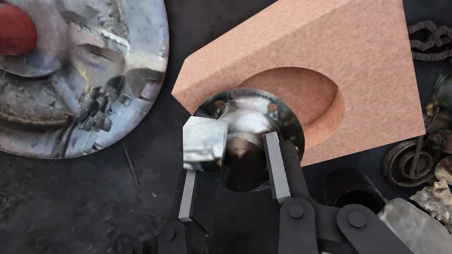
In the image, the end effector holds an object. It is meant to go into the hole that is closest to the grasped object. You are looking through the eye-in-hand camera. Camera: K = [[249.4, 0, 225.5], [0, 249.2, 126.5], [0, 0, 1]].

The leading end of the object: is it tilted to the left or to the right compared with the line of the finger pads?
right
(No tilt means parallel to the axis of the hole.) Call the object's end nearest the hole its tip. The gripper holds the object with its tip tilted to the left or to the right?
The tip is tilted to the right.
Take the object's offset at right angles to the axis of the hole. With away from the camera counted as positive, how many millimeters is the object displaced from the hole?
3 mm
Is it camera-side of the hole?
No.
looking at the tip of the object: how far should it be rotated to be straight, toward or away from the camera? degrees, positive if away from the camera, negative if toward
-19°
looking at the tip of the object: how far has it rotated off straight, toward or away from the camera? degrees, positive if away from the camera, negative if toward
+19°
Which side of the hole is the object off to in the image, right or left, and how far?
Left, 24 mm
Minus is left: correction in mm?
24 mm
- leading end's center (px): (244, 141)
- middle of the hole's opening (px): (282, 116)
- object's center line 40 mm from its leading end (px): (235, 184)
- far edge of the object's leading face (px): (246, 186)
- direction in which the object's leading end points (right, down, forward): [0.17, -0.45, 0.88]
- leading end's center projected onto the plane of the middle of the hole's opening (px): (245, 120)
